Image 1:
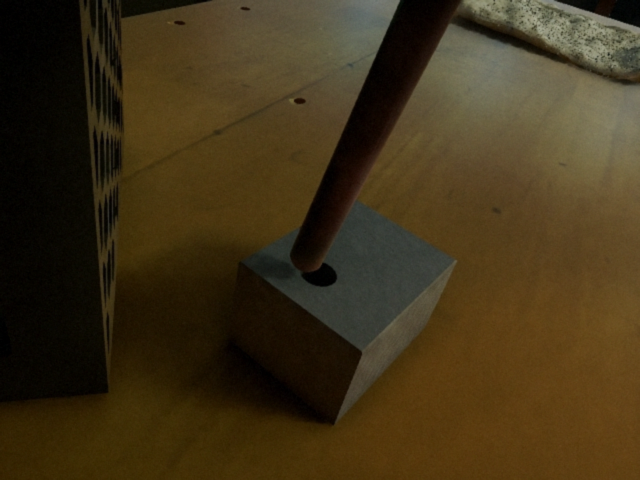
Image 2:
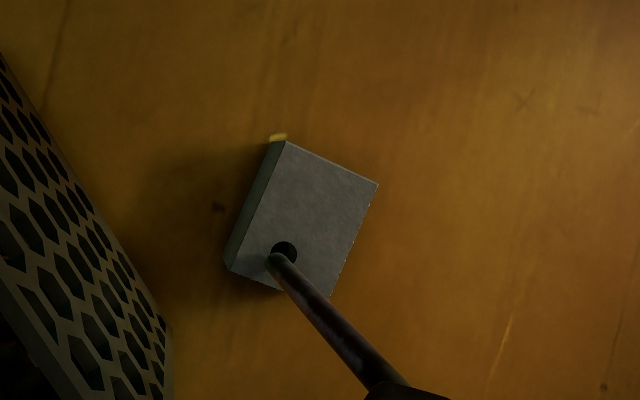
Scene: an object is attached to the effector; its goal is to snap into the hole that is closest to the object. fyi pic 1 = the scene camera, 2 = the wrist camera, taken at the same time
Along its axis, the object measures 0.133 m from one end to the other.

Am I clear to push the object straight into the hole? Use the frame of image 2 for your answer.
Not yet. Tilt the object's back end 8° to the left and 10° toward the top of the picture, pivoting on its leading end. Move the object 4.6 mm to the right and 1.8 mm toward the top of the picture. Then push it straight in.
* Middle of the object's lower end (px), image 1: (303, 261)
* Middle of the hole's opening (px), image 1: (318, 273)
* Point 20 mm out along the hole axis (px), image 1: (333, 217)
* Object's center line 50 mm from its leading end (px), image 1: (370, 123)
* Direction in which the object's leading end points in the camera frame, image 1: [-0.30, 0.60, 0.74]
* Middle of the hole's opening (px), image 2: (283, 254)
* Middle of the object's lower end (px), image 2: (274, 261)
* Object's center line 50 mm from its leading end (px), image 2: (325, 318)
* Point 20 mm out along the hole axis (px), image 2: (294, 264)
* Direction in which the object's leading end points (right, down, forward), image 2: [-0.39, -0.26, 0.88]
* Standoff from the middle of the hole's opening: 3.8 mm
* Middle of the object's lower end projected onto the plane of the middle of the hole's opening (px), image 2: (272, 259)
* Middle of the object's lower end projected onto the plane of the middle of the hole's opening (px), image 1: (301, 272)

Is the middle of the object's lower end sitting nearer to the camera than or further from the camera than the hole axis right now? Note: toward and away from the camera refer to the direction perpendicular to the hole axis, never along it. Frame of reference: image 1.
Nearer

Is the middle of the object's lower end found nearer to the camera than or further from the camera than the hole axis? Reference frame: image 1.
Nearer
